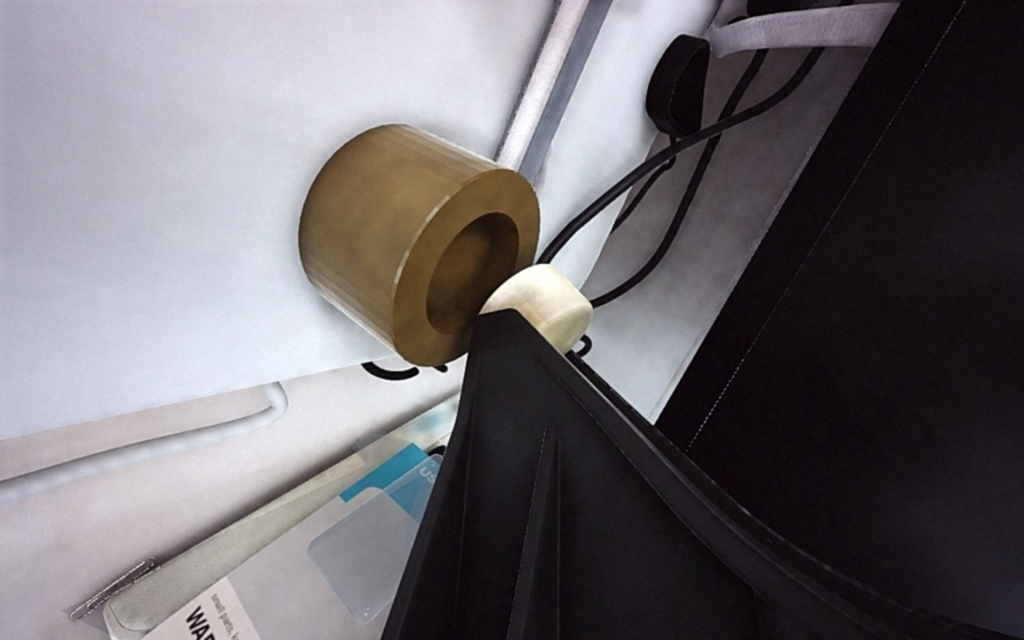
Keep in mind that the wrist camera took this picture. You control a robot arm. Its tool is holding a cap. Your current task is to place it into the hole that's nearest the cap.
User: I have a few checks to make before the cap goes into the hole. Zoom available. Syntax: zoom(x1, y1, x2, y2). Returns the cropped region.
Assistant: zoom(330, 130, 620, 420)
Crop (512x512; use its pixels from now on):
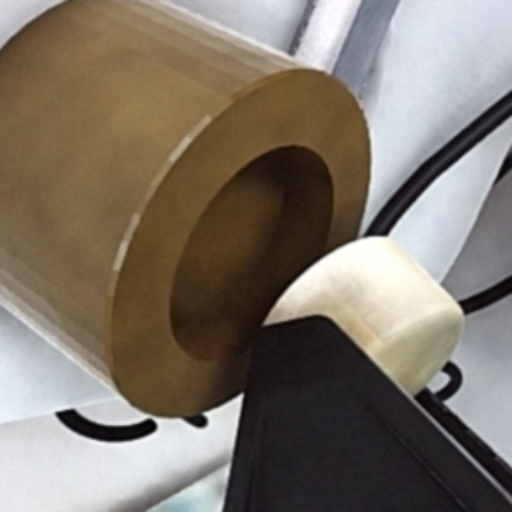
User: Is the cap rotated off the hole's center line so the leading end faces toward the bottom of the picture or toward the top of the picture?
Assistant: Up
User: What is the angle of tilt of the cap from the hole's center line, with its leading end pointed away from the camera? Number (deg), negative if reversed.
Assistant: 1
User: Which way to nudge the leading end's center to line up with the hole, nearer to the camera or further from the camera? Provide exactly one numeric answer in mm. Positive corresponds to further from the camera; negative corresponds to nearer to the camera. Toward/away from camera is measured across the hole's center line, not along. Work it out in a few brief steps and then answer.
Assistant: Leading end at [330, 306], hole at [258, 258]
Gap along the axis ≈ 5.4 mm
Pushed straight in, it lands at [305, 290]
Its miss has a component of 56.2 px further from the camera
Scale that way ≈ 3.13 px/mm
Offset = 56.2 / 3.13 = 18.0 mm
Final answer: -18.0
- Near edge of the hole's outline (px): [196, 221]
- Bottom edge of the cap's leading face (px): [267, 369]
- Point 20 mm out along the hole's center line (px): [367, 324]
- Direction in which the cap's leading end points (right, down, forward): [-0.59, -0.69, 0.41]
